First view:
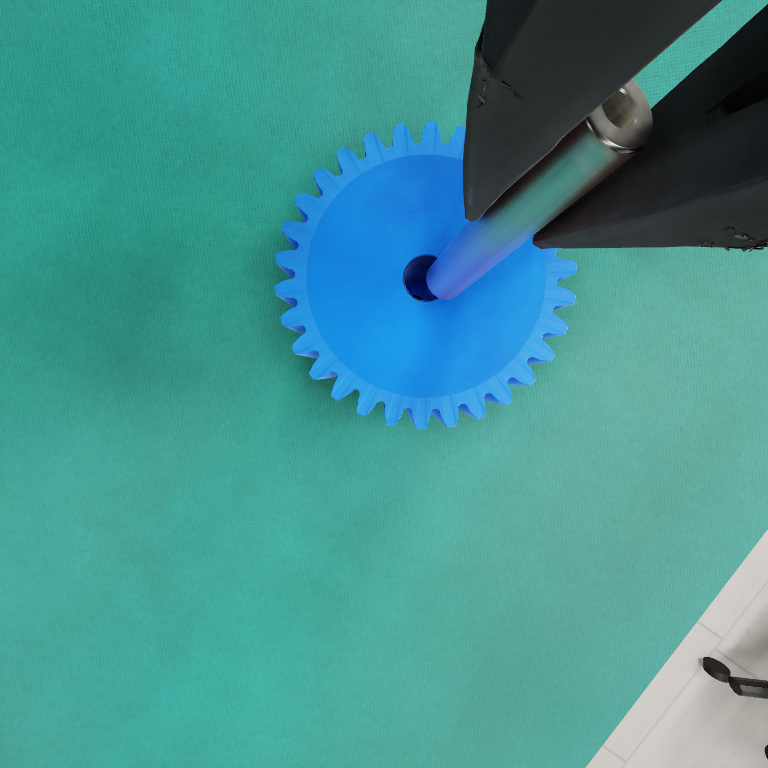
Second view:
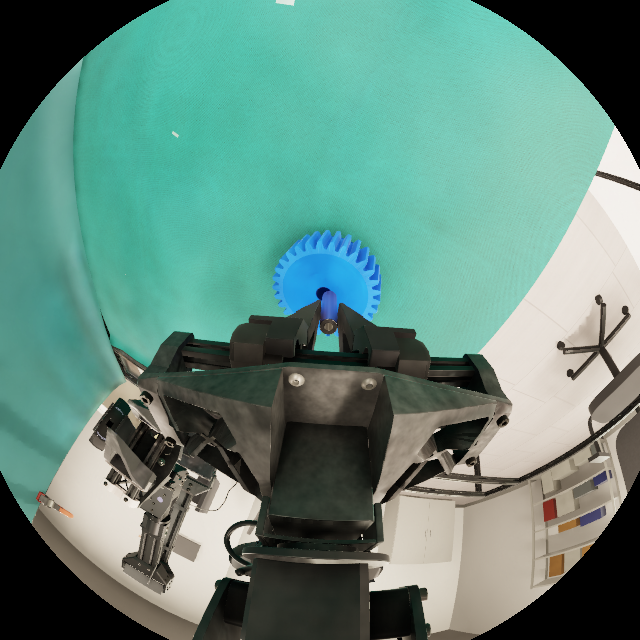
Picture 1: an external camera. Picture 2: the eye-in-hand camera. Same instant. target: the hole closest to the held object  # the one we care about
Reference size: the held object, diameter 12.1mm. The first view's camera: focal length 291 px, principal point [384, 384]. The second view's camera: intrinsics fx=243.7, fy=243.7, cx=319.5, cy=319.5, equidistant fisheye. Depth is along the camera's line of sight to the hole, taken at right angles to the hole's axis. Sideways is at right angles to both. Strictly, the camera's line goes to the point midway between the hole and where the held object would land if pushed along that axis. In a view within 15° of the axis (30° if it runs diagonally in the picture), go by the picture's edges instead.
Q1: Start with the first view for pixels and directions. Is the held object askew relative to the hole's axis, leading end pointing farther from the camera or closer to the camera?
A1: Closer
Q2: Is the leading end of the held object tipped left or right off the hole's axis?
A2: Left
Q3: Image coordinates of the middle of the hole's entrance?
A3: [426, 278]
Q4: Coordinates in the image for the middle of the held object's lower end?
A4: [444, 281]
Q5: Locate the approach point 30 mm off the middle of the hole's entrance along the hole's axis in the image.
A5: [446, 233]
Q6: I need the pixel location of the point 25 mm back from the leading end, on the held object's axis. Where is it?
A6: [492, 233]
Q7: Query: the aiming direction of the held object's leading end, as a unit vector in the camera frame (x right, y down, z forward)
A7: [-0.24, 0.09, 0.97]
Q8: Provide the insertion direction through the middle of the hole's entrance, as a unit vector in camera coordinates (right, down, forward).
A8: [0.00, -0.04, 1.00]
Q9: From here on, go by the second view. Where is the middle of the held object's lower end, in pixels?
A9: [329, 297]
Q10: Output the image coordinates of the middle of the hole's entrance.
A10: [324, 294]
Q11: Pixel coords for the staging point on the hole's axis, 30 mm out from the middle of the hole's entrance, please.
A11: [315, 314]
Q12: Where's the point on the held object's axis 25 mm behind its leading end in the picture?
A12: [329, 309]
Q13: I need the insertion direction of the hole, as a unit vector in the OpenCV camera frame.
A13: [0.23, -0.60, 0.77]
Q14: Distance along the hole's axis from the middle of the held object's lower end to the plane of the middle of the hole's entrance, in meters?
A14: 0.0030 m
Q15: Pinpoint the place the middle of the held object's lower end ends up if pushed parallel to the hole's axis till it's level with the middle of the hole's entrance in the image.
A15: [330, 295]
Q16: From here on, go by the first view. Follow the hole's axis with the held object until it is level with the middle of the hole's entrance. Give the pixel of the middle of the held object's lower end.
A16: [442, 284]
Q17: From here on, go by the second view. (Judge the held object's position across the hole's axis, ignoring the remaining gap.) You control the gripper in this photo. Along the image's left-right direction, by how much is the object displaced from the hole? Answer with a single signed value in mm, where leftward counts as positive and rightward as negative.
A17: -5.2 mm
